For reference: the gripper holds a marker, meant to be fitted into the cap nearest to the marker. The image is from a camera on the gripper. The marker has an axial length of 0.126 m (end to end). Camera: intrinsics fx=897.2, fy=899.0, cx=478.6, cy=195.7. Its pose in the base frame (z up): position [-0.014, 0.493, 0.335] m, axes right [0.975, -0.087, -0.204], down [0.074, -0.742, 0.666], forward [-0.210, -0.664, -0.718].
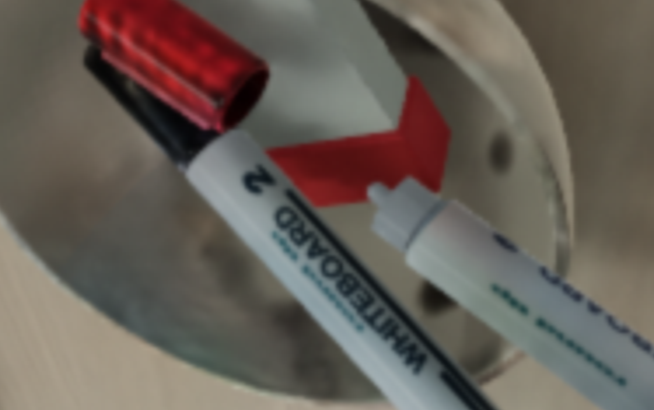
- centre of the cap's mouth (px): [246, 98]
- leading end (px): [369, 187]
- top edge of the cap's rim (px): [267, 69]
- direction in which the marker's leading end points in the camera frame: [-0.80, -0.58, 0.17]
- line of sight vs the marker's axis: 74°
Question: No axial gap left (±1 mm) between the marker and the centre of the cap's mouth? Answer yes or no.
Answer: no
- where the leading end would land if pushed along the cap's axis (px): [244, 99]
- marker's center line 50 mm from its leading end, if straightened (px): [608, 353]
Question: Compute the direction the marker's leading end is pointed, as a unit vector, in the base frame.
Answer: [-0.86, 0.38, -0.34]
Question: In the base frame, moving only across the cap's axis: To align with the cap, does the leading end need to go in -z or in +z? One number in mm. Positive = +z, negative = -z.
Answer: -1
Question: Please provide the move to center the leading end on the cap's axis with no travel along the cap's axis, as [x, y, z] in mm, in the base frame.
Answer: [0.0, -0.3, -0.6]
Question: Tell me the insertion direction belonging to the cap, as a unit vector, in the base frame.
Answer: [-0.85, 0.47, -0.24]
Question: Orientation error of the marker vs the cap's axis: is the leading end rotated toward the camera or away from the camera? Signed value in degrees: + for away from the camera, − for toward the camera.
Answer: 7
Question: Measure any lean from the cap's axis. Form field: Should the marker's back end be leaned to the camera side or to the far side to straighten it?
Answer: The back end should be leaned 7° to the far side.
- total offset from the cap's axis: 1 mm
